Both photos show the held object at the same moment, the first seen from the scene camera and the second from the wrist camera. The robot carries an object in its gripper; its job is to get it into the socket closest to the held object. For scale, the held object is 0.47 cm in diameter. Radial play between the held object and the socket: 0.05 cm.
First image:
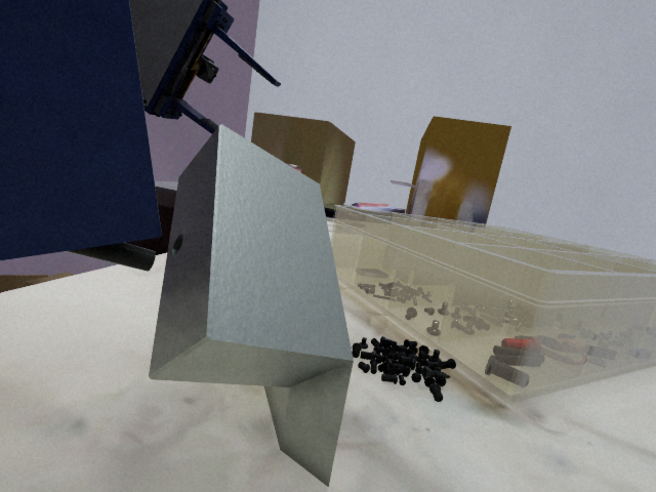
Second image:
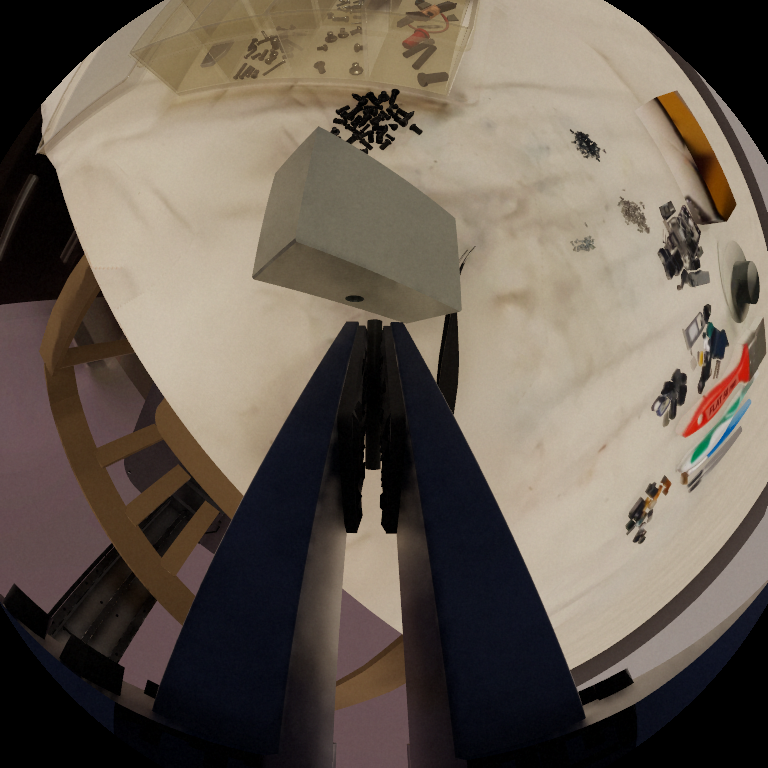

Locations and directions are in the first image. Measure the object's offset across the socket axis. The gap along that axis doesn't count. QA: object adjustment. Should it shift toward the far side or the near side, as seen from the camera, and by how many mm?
Far side, 5.3 mm
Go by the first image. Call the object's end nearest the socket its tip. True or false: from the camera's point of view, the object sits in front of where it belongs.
True
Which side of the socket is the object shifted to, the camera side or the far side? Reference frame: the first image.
The camera side, 5.3 mm.
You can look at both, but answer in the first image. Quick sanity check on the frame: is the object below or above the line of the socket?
Below
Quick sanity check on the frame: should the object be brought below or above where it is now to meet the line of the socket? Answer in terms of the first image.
Above
